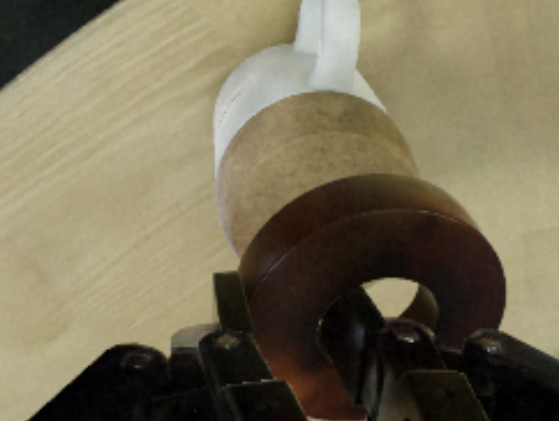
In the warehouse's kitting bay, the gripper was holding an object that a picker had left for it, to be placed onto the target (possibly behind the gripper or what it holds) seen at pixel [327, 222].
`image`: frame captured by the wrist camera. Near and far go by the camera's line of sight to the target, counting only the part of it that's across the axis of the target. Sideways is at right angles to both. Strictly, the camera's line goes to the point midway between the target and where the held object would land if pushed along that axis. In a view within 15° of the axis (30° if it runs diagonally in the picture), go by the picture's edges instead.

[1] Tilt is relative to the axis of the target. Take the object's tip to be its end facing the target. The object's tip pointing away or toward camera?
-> toward

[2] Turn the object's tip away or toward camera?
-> away

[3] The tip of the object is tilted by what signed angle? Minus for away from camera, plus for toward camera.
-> +3°

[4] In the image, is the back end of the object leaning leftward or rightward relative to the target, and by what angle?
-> Rightward, 2°

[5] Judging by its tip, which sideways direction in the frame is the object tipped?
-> Left

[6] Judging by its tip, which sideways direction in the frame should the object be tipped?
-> Right

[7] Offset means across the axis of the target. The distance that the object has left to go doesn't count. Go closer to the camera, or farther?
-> Farther.

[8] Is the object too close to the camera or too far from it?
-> Too close

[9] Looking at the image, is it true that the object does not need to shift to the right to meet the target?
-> Yes
